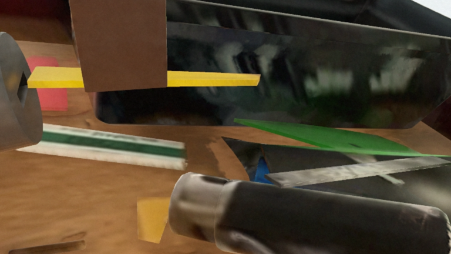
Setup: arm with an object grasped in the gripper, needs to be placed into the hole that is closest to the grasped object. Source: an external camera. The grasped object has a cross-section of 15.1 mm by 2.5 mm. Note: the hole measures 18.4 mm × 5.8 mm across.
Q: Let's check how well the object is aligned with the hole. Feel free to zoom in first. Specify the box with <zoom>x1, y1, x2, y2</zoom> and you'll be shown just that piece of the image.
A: <zoom>0, 20, 110, 130</zoom>
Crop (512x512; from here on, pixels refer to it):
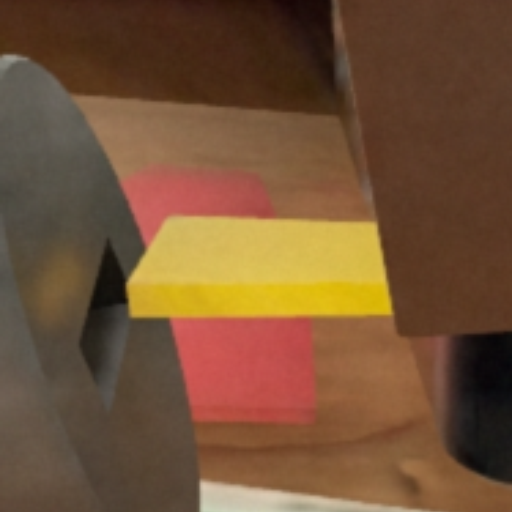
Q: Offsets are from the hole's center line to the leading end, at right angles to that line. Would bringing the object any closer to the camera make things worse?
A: Yes
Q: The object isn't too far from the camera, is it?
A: No, it isn't.
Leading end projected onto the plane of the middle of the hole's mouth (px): (89, 275)
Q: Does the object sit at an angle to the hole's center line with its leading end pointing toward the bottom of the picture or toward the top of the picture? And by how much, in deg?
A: Up, 13°
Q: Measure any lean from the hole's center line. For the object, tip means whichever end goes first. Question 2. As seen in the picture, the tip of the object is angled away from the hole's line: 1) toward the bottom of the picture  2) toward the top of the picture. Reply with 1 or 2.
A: 2
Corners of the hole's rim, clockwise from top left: (107, 236), (135, 301), (109, 414), (78, 345)
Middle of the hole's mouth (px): (108, 322)
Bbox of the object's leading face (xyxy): [126, 215, 170, 317]
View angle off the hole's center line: 76°
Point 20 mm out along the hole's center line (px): (382, 266)
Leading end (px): (149, 264)
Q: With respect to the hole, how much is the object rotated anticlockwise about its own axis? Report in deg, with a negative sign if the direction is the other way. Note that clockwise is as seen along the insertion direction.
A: -6
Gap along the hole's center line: 0.4 cm
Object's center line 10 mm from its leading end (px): (294, 266)
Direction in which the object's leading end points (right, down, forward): [-0.97, 0.02, -0.25]
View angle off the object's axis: 78°
